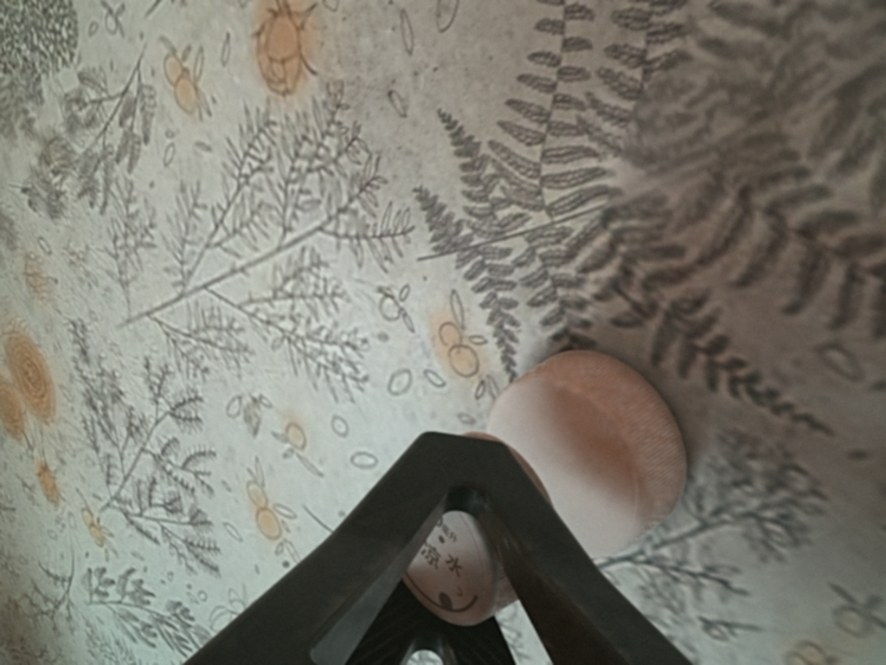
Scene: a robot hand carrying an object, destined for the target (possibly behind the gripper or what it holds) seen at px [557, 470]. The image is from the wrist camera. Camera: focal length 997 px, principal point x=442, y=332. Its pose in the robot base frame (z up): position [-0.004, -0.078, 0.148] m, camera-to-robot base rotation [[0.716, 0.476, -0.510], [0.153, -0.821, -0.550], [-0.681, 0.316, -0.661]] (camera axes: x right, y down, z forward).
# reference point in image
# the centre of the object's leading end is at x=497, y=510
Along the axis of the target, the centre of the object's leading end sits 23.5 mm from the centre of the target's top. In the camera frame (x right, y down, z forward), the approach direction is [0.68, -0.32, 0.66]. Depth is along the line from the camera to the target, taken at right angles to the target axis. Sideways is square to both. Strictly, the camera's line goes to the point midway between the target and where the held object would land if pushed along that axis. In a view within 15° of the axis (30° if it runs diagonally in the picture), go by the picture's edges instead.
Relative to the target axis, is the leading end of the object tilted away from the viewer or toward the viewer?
Toward
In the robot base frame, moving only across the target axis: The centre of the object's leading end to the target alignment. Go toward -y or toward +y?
-y
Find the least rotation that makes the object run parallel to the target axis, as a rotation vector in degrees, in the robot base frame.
[0, 4, 0]
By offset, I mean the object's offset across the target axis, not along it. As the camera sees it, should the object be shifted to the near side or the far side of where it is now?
the far side
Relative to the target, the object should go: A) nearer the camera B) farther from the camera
B
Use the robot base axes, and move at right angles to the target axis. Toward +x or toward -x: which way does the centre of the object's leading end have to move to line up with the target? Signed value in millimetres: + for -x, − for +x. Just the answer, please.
3.2
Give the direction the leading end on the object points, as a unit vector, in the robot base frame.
[0.07, 0.01, -1.00]
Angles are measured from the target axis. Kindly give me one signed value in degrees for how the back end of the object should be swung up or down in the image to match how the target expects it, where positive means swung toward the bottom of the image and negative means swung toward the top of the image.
+3°
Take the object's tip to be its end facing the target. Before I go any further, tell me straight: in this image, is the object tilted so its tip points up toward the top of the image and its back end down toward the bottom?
No
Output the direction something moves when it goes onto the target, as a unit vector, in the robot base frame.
[0.00, 0.00, -1.00]
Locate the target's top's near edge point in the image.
x=618, y=429
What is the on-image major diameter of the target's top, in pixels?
200 px
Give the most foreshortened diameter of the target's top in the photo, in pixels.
136 px
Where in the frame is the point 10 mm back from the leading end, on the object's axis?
x=455, y=534
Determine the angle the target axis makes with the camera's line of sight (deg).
47 degrees
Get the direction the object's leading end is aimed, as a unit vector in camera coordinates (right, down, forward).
[0.73, -0.29, 0.62]
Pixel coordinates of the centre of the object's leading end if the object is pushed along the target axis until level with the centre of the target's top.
x=577, y=456
